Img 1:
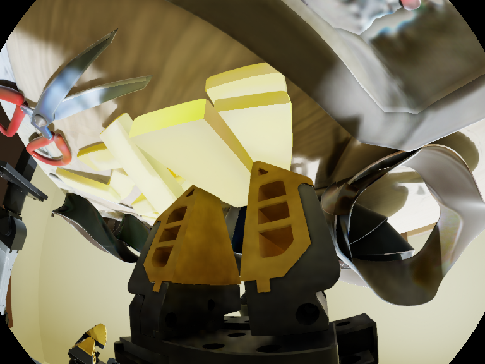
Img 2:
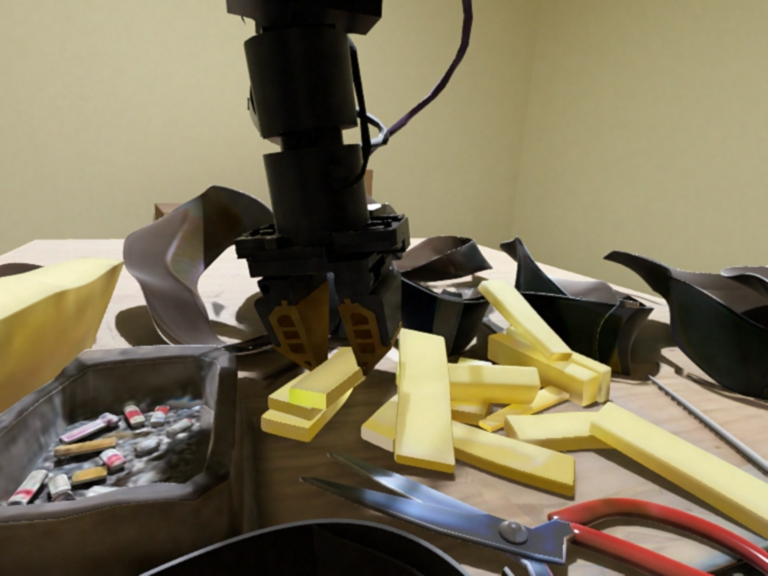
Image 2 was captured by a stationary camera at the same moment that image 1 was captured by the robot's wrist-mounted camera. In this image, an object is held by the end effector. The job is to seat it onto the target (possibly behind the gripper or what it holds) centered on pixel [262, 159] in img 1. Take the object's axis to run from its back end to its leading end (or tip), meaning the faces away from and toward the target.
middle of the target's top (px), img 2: (322, 378)
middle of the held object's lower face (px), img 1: (223, 163)
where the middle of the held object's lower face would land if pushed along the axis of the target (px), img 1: (224, 151)
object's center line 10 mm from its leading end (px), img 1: (225, 181)
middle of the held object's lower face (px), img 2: (338, 380)
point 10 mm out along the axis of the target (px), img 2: (323, 364)
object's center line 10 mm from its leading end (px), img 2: (337, 365)

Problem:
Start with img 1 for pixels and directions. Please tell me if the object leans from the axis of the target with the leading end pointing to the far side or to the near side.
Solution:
near side

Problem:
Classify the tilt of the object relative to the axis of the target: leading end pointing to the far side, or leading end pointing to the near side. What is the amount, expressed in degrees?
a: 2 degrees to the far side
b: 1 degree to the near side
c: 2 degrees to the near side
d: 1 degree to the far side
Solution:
c
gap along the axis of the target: 7.3 mm
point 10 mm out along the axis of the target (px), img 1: (262, 175)

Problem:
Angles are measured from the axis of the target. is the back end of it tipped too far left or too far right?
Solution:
right
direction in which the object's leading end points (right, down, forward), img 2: [0.06, 0.99, 0.12]

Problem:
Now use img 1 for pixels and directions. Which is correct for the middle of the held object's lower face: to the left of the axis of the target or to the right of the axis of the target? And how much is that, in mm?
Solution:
20.3 mm left

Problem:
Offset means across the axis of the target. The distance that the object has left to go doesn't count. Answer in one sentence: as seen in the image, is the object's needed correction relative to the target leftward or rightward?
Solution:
Its needed correction is rightward.

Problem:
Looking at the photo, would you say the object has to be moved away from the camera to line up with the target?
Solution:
Yes

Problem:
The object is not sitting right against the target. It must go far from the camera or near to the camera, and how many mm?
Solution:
Far from the camera, by 6.2 mm.
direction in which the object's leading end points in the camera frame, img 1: [-0.13, -0.91, 0.40]
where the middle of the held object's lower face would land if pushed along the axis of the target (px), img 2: (338, 391)

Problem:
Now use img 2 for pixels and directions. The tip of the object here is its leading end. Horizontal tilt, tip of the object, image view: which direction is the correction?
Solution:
Left

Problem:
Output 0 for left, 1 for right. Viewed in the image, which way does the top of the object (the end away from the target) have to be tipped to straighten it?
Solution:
1

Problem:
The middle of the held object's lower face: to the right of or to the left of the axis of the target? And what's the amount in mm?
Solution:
10.7 mm right

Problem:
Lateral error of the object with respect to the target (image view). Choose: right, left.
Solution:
Right
